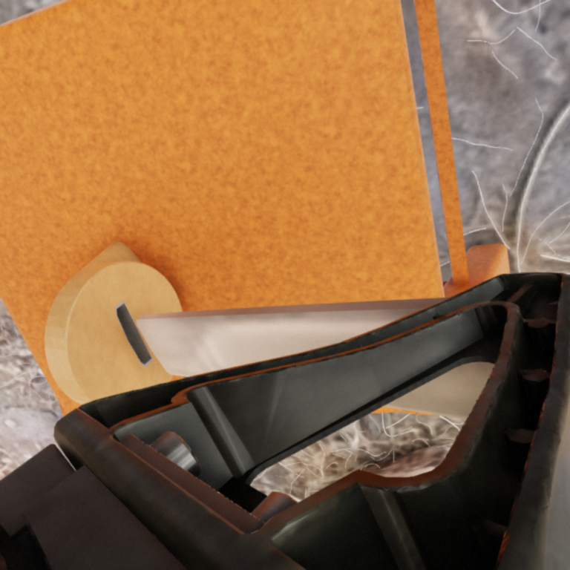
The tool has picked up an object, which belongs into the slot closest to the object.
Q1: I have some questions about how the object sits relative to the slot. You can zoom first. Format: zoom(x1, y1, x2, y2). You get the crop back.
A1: zoom(100, 230, 410, 540)
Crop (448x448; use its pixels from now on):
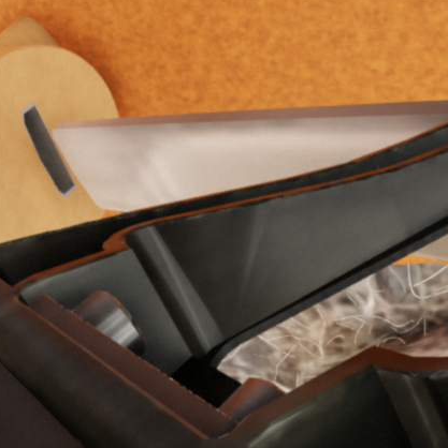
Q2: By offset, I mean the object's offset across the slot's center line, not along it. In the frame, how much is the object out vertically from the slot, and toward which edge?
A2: 3.7 mm, toward the bottom edge
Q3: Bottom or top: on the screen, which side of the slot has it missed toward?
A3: bottom
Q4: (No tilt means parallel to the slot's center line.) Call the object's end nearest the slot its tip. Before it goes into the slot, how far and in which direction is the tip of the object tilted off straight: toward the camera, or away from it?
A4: 18° away from the camera
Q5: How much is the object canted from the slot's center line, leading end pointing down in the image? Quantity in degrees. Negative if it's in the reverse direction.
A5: 0
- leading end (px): [80, 167]
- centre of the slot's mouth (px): [47, 152]
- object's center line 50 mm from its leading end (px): [174, 173]
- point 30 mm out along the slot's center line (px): [121, 157]
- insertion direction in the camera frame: [-0.85, 0.01, 0.53]
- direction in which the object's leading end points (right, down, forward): [-0.65, 0.06, 0.76]
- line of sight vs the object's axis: 26°
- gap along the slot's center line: 14.1 mm
